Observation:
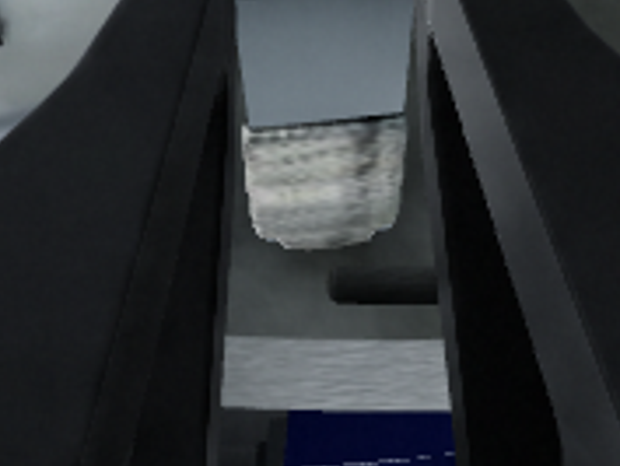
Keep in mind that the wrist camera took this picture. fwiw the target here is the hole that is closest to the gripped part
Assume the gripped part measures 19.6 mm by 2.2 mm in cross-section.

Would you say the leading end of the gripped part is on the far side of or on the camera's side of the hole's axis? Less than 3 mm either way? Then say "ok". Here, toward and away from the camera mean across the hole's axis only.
far side
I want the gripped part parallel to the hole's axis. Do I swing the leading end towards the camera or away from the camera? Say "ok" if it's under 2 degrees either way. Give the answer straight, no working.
ok
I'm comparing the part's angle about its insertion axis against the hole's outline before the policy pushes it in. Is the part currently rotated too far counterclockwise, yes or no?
Yes.
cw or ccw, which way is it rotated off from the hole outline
ccw
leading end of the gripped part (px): [326, 241]
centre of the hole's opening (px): [410, 285]
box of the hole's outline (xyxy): [326, 266, 494, 304]
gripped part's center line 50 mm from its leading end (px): [324, 95]
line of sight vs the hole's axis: 16 degrees
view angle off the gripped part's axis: 19 degrees
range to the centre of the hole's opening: 19.0 cm
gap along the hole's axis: 0.4 mm
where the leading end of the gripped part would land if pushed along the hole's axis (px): [326, 242]
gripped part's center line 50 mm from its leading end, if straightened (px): [328, 101]
